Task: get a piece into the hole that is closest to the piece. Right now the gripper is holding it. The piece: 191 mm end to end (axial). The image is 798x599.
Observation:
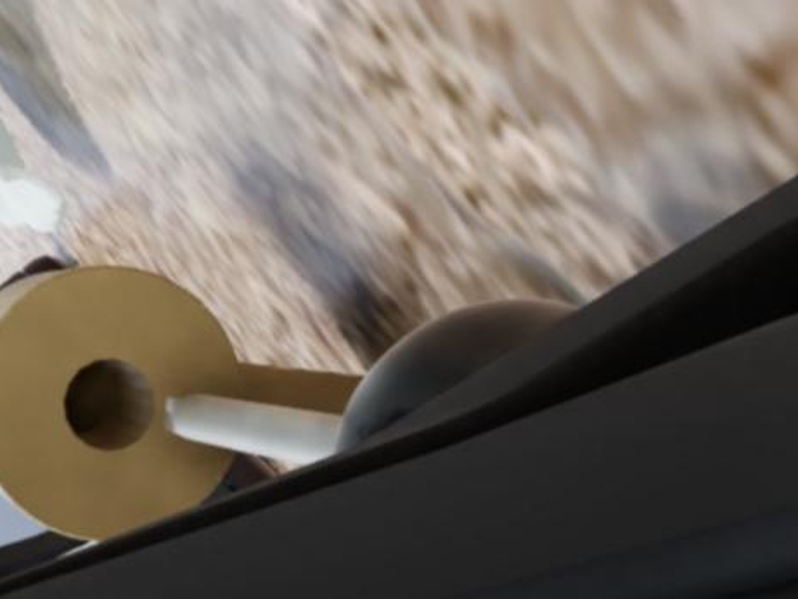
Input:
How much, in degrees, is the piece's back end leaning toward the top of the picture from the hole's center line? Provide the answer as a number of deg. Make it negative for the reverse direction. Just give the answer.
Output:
0
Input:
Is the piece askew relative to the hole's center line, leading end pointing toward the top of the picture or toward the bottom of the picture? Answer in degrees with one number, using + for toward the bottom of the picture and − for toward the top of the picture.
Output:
0
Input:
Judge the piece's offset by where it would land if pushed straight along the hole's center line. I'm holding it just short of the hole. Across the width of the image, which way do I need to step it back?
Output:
To the left.
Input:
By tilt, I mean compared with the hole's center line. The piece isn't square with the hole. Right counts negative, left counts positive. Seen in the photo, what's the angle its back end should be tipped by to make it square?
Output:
6°
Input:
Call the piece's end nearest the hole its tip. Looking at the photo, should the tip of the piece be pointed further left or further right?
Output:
It should be pointed further right.
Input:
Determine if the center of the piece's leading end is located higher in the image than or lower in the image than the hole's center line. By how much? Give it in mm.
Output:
0.8 mm lower
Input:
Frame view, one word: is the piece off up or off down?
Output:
down
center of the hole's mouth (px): (109, 404)
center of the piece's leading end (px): (170, 412)
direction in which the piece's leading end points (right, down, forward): [-0.24, -0.08, 0.97]
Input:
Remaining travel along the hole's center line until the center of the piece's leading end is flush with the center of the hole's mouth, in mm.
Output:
Unclear from nearly end-on: roughly 0 to 6 mm. A side view would settle it.
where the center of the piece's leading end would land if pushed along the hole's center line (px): (166, 411)
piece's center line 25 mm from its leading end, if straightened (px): (213, 425)
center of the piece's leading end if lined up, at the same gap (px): (112, 405)
